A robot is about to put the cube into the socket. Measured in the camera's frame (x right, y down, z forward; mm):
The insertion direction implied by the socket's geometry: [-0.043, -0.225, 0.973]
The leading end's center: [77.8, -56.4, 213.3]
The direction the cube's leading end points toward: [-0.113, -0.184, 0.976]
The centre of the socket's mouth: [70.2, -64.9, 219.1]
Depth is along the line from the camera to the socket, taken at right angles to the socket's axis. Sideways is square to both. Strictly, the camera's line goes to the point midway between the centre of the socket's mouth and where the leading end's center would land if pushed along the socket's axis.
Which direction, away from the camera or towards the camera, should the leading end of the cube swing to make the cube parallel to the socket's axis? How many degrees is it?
Away, 4.3°
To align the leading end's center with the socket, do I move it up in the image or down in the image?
Up
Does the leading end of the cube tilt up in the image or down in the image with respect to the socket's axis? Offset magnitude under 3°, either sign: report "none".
none
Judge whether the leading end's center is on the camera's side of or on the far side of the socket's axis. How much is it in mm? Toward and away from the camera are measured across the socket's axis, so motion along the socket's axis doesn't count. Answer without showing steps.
Far side, 6 mm
